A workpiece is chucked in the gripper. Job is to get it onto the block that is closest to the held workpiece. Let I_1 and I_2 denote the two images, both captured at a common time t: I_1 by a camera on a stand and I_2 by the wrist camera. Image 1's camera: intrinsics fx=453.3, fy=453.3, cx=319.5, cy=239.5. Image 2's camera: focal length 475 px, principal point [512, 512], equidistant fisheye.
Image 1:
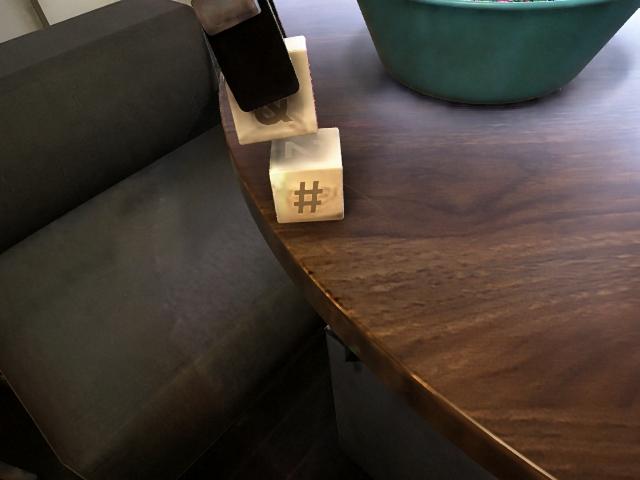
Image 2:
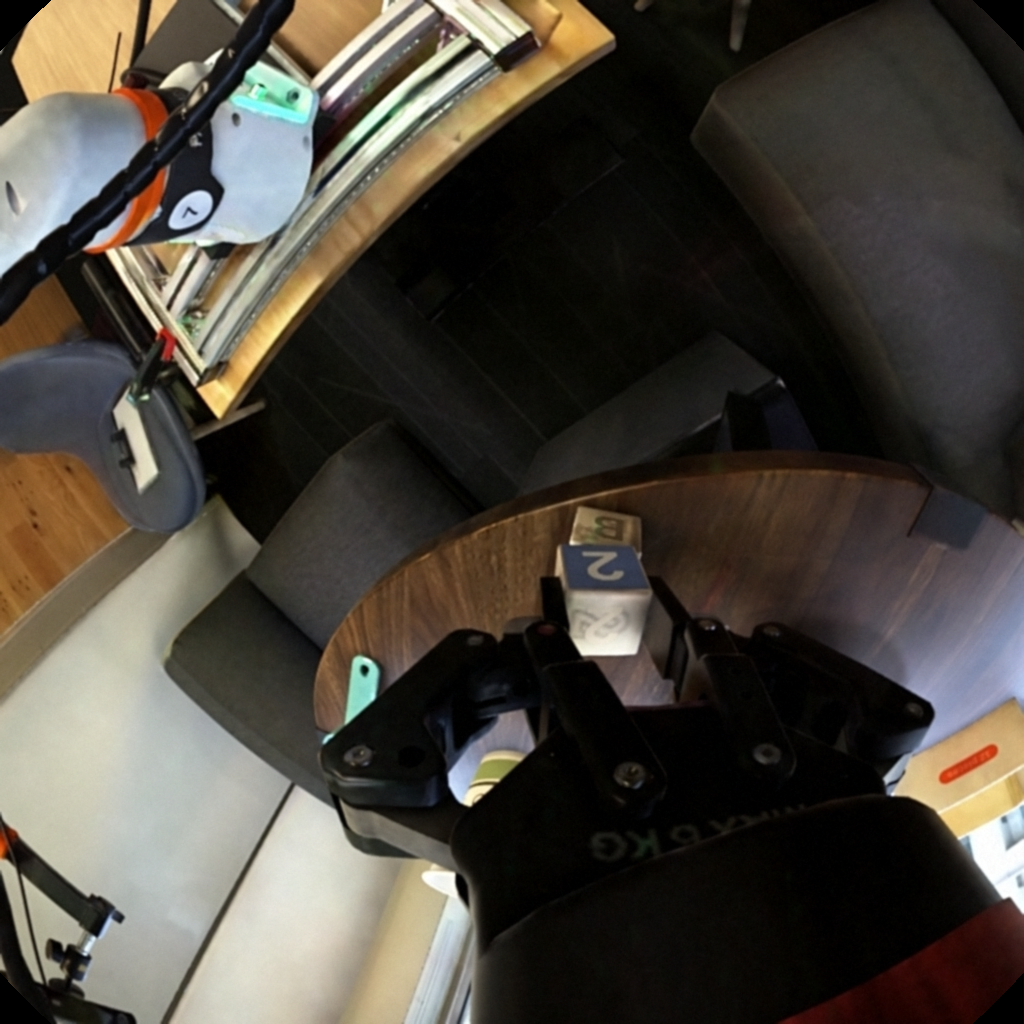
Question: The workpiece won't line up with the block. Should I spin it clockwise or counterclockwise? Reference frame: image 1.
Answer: Spin it 3° clockwise.

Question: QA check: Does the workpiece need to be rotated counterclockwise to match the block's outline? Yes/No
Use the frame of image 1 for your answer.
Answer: No

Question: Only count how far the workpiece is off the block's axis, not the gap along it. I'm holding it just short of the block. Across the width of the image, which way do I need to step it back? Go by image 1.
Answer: To the right.

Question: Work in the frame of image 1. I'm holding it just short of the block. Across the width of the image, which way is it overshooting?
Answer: To the left.

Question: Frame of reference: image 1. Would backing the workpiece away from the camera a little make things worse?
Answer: No

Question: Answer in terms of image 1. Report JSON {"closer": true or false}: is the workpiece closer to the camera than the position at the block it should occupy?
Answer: {"closer": true}

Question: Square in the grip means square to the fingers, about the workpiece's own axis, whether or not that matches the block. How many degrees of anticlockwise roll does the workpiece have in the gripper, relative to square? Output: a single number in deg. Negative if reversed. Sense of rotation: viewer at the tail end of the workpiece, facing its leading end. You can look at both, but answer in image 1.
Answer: -1

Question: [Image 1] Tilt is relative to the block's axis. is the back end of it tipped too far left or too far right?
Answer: left

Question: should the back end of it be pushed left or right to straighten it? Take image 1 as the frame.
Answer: right

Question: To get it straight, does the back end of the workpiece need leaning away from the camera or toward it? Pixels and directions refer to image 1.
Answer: Toward the camera

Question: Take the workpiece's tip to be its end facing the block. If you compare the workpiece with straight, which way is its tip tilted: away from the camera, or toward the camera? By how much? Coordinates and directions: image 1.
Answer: Toward the camera, 13 degrees

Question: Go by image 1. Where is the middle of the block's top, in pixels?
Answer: [305, 147]

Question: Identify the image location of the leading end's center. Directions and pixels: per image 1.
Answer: [279, 126]

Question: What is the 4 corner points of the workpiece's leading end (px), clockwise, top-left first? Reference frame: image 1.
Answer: [246, 120], [315, 109], [319, 134], [239, 146]

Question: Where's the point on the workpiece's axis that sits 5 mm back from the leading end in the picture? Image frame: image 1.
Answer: [277, 114]

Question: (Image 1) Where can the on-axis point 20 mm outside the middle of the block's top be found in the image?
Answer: [300, 104]

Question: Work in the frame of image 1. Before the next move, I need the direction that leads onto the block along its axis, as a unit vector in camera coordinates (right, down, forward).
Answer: [0.06, 0.69, 0.72]

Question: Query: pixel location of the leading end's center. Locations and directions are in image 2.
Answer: [591, 576]

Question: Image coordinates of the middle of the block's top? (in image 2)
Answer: [599, 575]

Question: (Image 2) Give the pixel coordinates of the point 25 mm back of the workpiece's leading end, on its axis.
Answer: [602, 617]

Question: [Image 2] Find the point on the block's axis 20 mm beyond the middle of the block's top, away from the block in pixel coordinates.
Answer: [595, 606]

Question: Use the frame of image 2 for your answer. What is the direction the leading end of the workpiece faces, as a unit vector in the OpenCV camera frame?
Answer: [0.00, -0.46, 0.89]

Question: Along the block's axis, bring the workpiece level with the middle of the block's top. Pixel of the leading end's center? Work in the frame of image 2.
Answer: [594, 556]

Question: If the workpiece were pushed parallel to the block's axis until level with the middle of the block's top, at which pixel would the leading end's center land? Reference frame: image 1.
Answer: [283, 154]
